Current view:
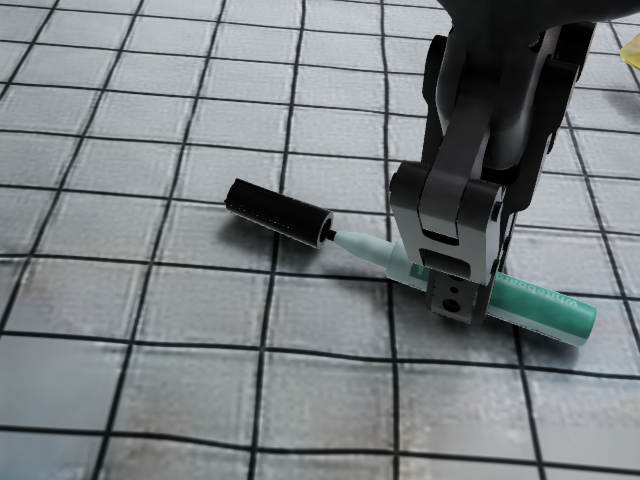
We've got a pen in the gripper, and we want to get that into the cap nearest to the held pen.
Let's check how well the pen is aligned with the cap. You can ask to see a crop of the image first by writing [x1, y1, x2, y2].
[290, 190, 390, 290]
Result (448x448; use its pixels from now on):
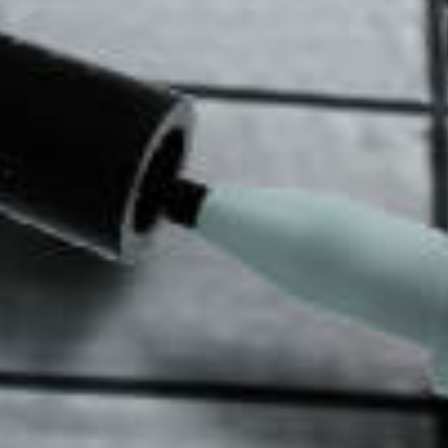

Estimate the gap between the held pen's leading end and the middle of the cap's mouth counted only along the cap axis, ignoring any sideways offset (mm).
2.2 mm

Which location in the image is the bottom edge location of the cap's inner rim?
[137, 234]

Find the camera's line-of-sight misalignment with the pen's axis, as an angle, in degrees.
75°

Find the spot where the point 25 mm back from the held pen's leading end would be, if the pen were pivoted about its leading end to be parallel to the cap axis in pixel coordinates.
[437, 299]

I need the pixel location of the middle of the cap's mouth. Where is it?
[158, 180]

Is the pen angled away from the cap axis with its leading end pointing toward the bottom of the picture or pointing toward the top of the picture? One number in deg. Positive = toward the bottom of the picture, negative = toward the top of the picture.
1

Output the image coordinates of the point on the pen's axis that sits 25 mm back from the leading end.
[439, 293]

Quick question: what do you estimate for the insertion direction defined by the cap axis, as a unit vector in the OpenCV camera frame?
[-0.90, -0.35, 0.26]

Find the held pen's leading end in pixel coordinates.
[173, 198]

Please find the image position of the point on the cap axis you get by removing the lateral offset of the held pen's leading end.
[181, 189]

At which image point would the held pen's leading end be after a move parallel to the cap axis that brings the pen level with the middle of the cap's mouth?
[150, 189]

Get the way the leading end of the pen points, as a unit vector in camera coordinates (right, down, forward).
[-0.91, -0.33, 0.27]
